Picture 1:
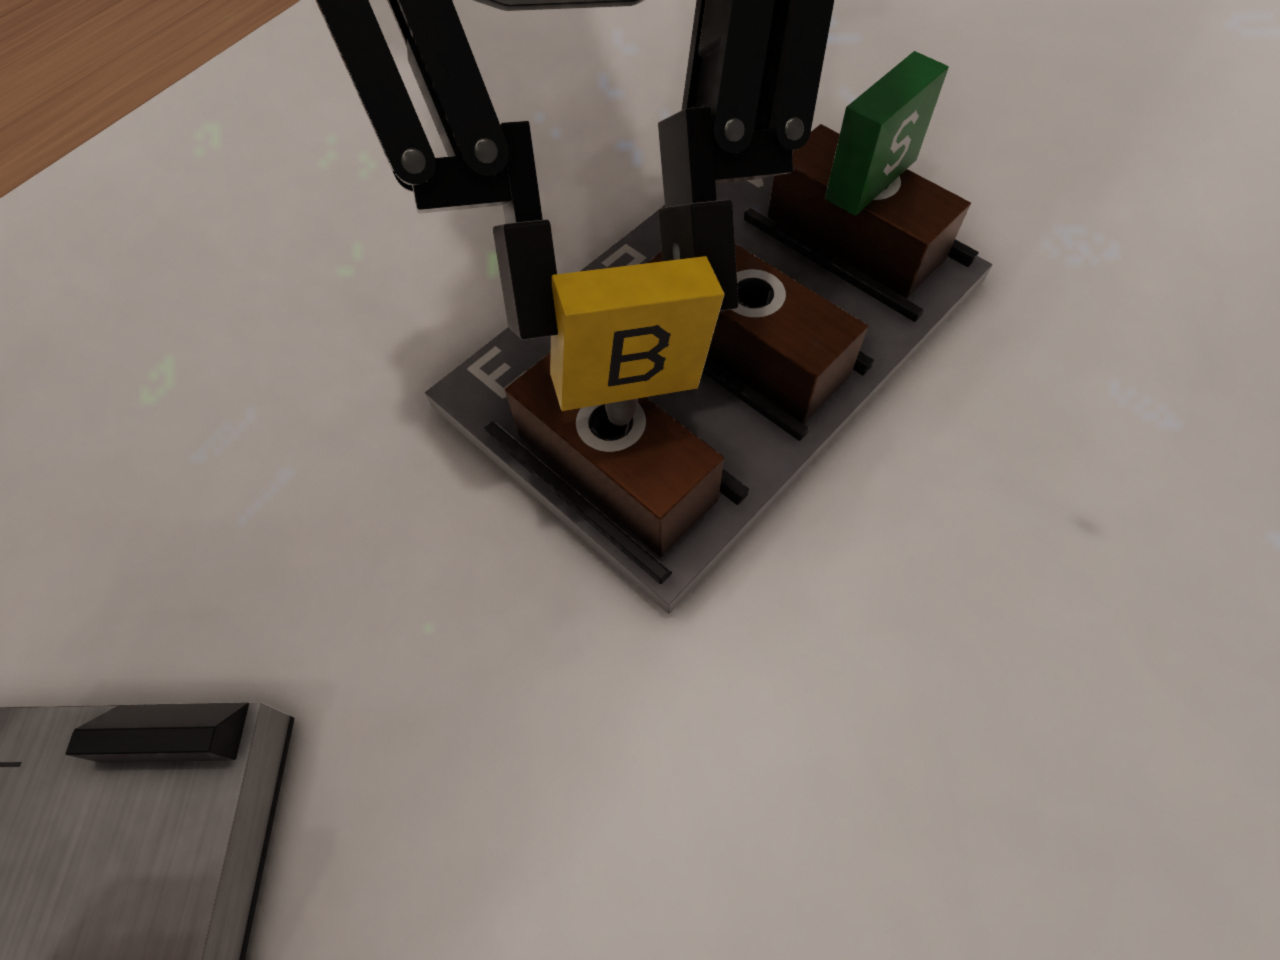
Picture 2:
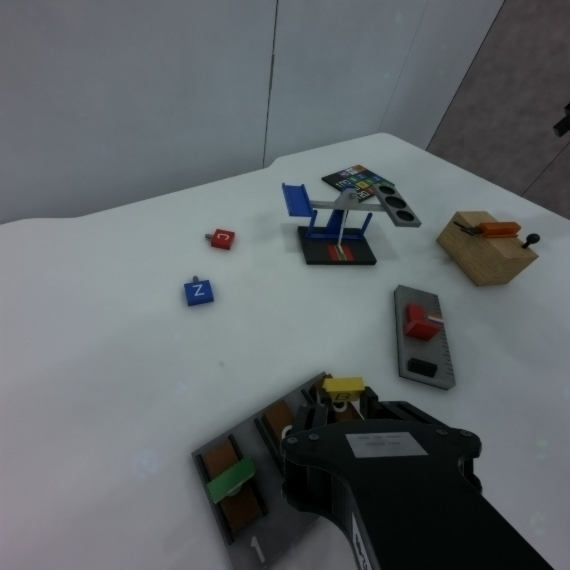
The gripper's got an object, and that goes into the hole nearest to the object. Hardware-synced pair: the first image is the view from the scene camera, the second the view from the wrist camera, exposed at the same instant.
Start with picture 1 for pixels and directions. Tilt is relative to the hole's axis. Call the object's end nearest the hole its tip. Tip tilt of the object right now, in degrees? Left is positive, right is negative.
+8.3°
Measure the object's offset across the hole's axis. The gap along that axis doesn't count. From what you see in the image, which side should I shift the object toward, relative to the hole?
The left
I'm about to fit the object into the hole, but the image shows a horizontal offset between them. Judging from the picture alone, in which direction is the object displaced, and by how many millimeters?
Right, 2 mm.
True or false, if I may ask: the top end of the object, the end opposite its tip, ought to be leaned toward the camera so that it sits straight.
True
